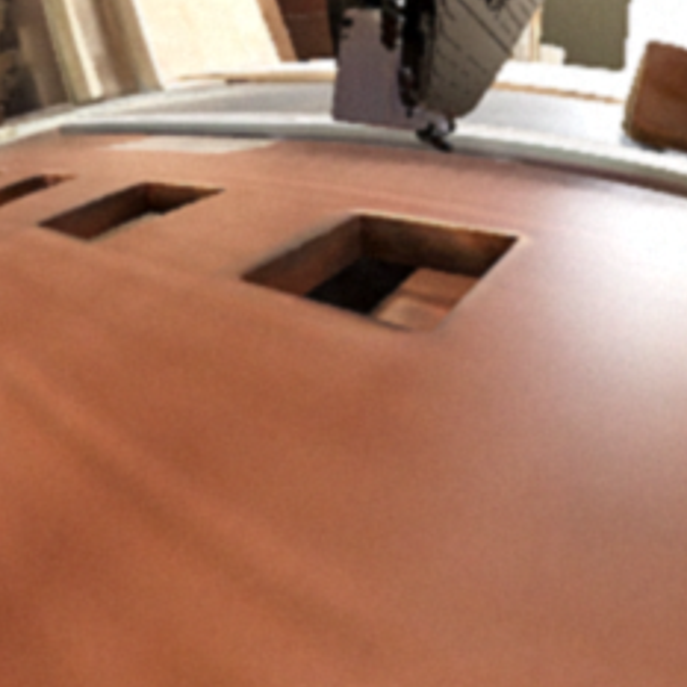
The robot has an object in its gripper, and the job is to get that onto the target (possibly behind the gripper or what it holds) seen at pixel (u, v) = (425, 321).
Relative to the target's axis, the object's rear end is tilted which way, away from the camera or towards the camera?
Away
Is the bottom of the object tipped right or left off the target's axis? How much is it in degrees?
Left, 6 degrees
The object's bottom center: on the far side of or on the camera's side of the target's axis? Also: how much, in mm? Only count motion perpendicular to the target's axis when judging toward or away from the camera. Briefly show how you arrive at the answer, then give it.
Bottom at [397, 129], target at [425, 321]
Gap along the axis ≈ 29.9 mm
Pushed straight on, it lands at [398, 344]
Its miss has a component of 22.8 px towards the camera
Scale that way ≈ 3.46 px/mm
Offset = 22.8 / 3.46 = 6.6 mm
Final answer: Camera's side, 6.6 mm
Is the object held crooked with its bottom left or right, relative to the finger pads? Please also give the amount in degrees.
Can't tell exactly from this view: probably between 7 degrees left and 24 degrees right. A closer look or another angle would help.
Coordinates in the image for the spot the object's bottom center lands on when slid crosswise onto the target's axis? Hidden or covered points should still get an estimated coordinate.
[429, 121]
